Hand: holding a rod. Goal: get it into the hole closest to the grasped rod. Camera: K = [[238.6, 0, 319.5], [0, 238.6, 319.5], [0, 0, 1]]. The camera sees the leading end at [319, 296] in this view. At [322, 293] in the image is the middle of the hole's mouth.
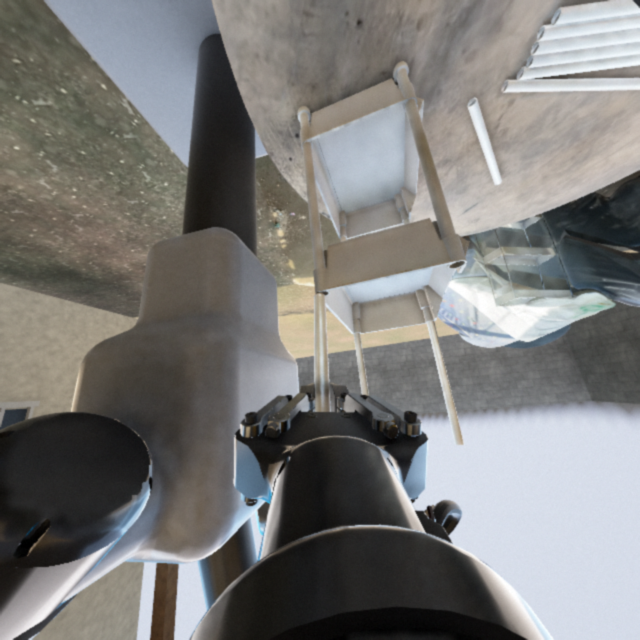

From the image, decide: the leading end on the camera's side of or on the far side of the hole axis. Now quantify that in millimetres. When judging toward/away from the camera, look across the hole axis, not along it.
Can't tell exactly from this view: probably between 7.0 mm to the camera's side and 6.0 mm to the far side. I'd look again from closer, or from another side.
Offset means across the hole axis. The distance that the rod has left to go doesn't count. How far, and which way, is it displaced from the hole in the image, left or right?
4.1 mm left
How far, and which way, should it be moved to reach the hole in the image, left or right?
4.1 mm right
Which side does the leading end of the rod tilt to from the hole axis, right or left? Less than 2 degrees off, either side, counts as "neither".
Right
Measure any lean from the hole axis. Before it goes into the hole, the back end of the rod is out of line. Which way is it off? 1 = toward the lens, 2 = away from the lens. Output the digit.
1
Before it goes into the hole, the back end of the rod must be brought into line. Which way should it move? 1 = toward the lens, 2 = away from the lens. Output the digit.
2
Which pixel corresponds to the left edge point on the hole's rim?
[316, 294]
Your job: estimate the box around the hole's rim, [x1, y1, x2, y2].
[316, 291, 328, 296]
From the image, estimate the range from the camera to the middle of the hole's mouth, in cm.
30.1 cm
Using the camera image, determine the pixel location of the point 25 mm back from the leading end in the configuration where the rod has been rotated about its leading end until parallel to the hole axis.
[321, 315]
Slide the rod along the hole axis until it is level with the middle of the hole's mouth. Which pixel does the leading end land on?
[319, 293]
